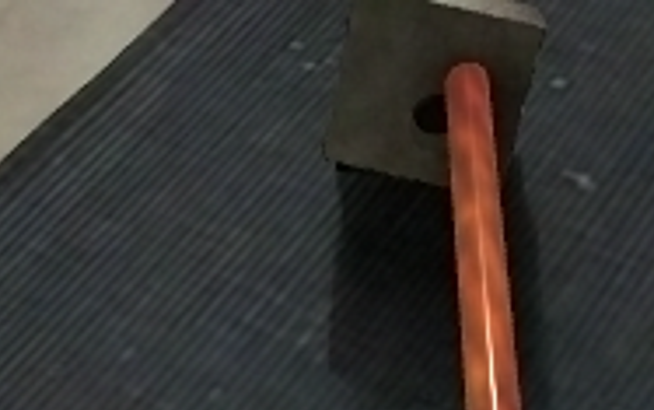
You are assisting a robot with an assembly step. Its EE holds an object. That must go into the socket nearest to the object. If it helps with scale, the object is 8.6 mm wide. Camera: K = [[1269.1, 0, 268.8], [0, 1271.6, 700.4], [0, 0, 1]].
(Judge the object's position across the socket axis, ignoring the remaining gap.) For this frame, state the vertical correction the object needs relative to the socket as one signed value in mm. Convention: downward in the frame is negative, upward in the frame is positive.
-8.6 mm

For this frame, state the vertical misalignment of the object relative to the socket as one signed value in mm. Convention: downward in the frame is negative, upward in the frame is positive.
+8.6 mm

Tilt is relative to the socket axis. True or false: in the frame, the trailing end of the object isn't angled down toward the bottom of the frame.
False

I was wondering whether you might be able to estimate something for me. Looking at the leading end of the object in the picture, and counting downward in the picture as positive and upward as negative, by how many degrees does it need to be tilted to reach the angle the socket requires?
+23°

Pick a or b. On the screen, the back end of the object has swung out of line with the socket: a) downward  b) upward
a

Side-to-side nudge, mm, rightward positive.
-5.8 mm

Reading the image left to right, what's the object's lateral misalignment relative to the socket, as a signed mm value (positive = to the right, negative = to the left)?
+5.8 mm

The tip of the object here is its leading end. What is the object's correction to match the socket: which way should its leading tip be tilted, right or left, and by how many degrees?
Right, 5 degrees
